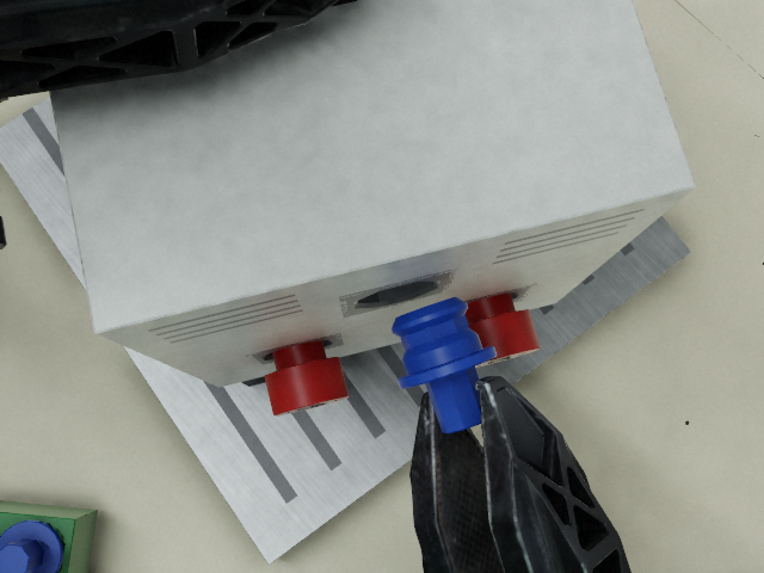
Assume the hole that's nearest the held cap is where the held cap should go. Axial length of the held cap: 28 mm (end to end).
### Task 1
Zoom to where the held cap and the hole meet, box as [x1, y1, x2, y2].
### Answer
[300, 180, 550, 430]
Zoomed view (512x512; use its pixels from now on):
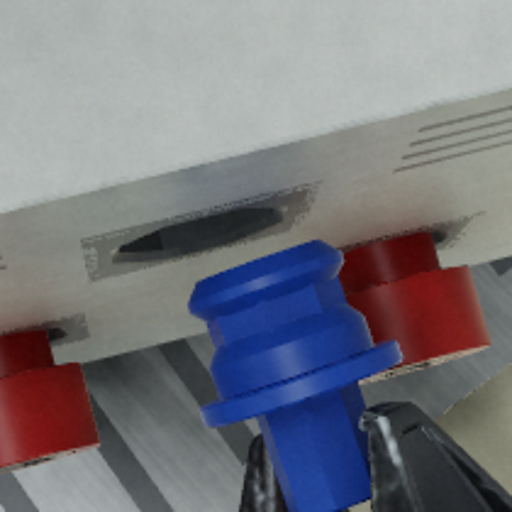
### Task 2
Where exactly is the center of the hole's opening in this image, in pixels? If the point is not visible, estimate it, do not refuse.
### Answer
[197, 233]
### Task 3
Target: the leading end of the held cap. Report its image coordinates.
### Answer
[257, 260]
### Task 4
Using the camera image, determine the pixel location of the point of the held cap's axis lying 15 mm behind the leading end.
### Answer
[303, 390]
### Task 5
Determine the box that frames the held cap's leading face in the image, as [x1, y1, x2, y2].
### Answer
[184, 235, 330, 286]
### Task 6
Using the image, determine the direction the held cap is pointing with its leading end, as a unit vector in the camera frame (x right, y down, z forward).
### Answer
[-0.33, -0.94, 0.07]
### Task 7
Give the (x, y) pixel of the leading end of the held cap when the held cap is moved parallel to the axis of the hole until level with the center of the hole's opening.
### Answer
[243, 208]
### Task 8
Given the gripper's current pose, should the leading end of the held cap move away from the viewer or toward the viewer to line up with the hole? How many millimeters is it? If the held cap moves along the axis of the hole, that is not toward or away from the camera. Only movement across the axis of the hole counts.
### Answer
8 mm away
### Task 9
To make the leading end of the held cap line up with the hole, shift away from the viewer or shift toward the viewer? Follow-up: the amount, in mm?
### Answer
8 mm away
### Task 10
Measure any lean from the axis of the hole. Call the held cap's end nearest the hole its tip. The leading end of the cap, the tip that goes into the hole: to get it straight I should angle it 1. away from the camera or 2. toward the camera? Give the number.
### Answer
1
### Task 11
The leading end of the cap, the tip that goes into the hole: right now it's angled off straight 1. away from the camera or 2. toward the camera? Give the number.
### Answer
2
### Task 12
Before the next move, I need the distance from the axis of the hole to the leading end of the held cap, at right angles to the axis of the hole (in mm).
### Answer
10
